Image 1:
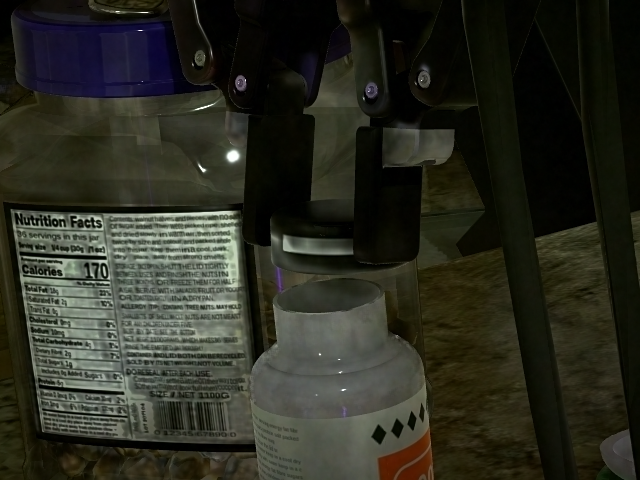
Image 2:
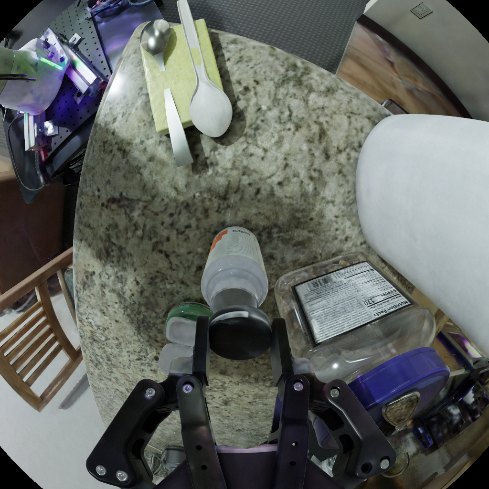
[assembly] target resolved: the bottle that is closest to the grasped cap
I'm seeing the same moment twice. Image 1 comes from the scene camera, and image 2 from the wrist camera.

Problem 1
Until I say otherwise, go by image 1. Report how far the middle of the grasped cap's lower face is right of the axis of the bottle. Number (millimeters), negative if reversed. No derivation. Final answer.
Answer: 4.7

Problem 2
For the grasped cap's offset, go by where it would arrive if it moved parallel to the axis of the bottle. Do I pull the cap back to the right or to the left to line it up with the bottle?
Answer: left

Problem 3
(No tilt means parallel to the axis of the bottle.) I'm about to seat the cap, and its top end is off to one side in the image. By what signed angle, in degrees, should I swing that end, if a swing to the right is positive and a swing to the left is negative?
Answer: -4°

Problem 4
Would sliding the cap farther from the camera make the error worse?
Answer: Yes

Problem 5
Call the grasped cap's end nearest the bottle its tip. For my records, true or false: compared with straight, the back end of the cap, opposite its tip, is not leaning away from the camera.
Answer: False
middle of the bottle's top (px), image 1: (328, 295)
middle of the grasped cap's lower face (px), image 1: (341, 260)
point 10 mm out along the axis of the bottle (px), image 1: (325, 262)
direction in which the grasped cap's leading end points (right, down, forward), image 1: [0.03, 0.98, 0.20]
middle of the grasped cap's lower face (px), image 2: (239, 326)
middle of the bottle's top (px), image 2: (234, 307)
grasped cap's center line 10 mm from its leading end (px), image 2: (239, 338)
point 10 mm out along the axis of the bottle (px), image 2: (233, 317)
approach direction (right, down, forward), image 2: [-0.03, -0.35, 0.93]
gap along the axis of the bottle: 6.9 mm
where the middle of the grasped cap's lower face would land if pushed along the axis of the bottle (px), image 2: (239, 319)
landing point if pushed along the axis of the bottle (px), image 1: (343, 283)

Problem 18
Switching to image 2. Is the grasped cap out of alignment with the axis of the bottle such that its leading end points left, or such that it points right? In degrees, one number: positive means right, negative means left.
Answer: 0

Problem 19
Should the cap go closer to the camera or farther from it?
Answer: Closer

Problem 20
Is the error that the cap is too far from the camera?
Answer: Yes
